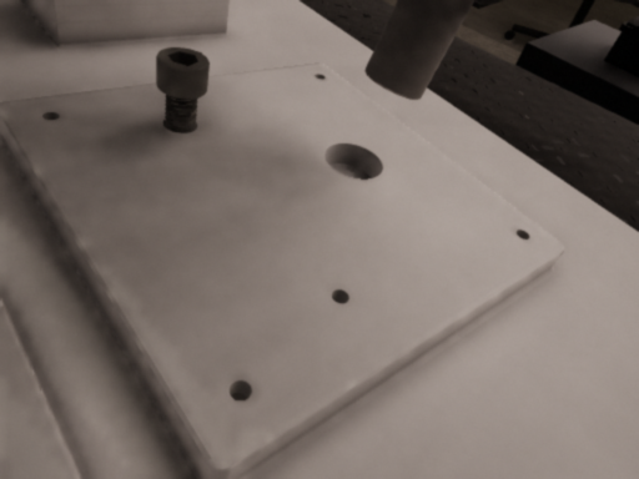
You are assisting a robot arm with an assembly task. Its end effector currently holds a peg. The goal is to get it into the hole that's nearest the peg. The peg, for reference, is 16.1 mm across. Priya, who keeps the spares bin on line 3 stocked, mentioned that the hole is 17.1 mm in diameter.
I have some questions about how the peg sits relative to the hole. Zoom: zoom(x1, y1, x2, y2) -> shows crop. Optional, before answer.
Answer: zoom(260, 0, 520, 260)
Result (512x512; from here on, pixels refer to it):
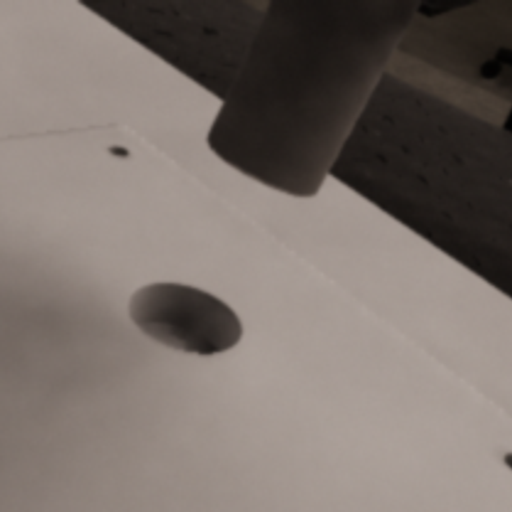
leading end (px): [260, 168]
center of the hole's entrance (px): [185, 316]
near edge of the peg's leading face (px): [258, 182]
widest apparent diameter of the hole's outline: 116 px
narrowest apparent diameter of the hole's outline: 62 px
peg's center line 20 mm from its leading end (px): [338, 14]
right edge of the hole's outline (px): [241, 334]
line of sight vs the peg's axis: 78°
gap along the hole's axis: 24 mm
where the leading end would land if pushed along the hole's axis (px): [207, 321]
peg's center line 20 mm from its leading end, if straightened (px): [314, 10]
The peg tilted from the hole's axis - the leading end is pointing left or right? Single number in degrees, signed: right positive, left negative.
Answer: -8
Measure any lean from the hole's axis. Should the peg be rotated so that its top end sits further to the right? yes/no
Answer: no
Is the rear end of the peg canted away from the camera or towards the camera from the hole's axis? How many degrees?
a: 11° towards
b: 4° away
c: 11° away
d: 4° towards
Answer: c
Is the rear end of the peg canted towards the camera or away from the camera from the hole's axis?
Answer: away
